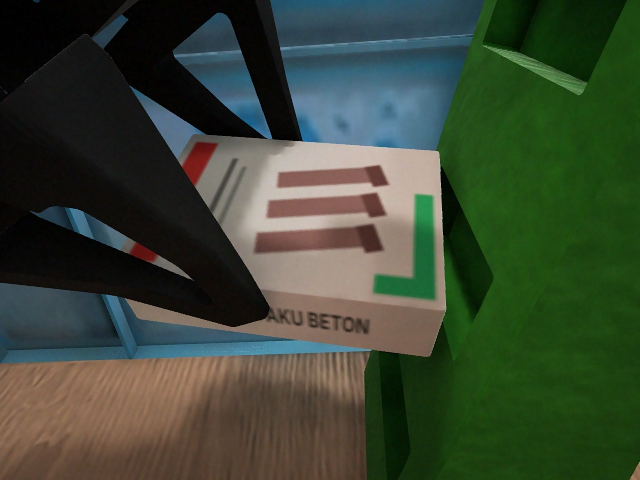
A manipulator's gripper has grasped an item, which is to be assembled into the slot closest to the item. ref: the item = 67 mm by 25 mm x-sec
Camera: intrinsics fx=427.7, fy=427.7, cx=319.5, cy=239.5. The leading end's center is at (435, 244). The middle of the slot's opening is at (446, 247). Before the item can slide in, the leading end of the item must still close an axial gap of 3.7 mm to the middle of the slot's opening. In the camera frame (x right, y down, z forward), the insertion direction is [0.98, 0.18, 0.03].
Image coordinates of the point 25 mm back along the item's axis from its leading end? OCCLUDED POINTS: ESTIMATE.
(357, 236)
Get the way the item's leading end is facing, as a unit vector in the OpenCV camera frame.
[0.99, 0.10, -0.13]
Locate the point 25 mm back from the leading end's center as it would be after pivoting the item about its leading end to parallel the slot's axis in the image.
(359, 230)
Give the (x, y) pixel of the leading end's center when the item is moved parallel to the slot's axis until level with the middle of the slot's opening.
(446, 246)
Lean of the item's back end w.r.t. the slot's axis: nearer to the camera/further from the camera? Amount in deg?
9° further
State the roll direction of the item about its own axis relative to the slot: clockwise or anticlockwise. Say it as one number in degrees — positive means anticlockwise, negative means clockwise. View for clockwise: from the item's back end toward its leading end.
-17
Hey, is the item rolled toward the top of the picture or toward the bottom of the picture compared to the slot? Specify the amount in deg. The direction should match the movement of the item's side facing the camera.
17° down
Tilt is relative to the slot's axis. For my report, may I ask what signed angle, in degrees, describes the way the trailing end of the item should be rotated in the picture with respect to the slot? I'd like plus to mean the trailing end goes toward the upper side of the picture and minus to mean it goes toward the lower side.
+5°
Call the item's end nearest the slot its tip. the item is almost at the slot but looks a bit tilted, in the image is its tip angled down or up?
its tip is angled up.
